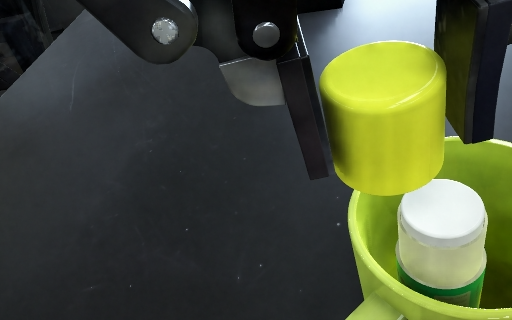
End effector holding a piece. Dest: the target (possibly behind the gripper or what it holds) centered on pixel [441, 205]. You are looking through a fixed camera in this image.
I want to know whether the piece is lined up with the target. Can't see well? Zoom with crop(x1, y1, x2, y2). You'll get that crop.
crop(202, 0, 512, 310)
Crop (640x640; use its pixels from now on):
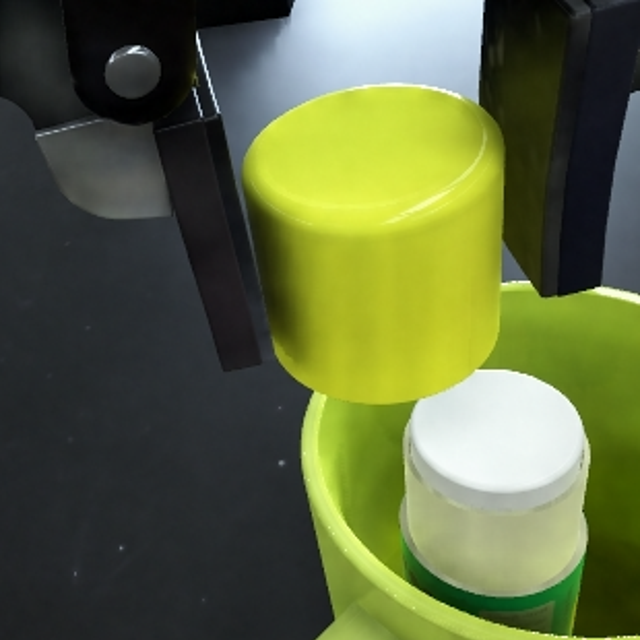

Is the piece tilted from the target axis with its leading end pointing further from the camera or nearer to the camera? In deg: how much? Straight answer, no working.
further, 1 degree

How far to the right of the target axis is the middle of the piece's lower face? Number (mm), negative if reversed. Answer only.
-15.3

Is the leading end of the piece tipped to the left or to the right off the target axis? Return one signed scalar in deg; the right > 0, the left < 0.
0

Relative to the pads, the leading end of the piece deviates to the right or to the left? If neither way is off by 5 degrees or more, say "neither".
neither
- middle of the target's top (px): (493, 424)
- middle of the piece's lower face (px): (380, 322)
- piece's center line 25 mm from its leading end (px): (368, 175)
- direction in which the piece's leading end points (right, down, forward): [0.26, 0.71, 0.65]
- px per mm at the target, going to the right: 7.1
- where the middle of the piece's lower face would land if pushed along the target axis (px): (389, 433)
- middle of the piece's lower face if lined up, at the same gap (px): (497, 308)
